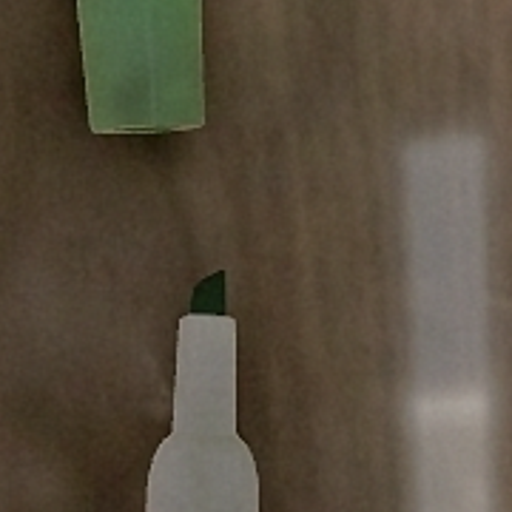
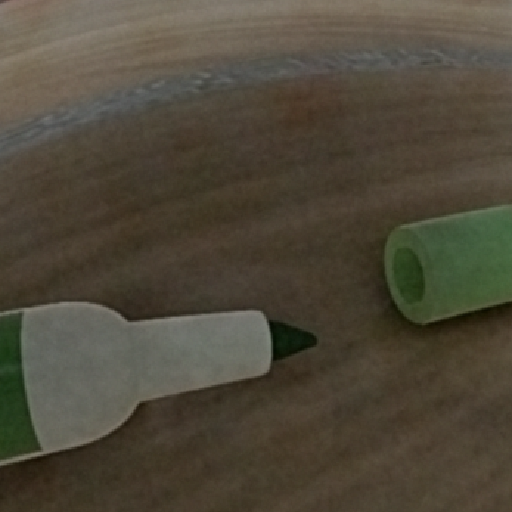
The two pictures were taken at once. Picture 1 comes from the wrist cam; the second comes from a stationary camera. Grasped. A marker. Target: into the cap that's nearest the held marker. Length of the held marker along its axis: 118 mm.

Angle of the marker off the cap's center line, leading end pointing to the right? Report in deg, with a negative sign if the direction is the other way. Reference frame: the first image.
5
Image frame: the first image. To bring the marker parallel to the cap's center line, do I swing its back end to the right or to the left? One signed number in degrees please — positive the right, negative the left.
5
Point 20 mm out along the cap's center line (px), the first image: (156, 276)
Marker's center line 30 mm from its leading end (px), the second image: (76, 376)
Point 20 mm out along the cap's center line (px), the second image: (286, 310)
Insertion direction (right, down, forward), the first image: [-0.05, -0.96, -0.28]
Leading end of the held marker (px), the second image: (314, 338)
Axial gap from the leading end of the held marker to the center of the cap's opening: 19 mm
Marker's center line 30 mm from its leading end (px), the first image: (208, 481)
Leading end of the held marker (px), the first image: (214, 270)
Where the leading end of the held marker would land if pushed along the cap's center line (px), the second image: (439, 299)
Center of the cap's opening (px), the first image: (147, 129)
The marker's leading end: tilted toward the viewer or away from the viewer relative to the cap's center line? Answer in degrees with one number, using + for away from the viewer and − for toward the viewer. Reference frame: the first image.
10
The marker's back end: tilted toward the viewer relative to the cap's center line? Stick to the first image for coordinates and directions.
Yes
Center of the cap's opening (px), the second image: (408, 275)
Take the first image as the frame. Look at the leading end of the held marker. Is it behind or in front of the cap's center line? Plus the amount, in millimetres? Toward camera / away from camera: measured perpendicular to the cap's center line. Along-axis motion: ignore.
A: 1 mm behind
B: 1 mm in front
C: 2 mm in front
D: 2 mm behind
C
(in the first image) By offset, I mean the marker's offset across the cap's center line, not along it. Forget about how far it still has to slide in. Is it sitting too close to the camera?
Yes
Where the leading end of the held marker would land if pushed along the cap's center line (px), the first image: (207, 124)
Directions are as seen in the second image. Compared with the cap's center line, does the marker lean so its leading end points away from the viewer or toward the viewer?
Away
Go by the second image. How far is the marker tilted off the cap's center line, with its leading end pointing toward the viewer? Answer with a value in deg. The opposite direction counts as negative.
-5
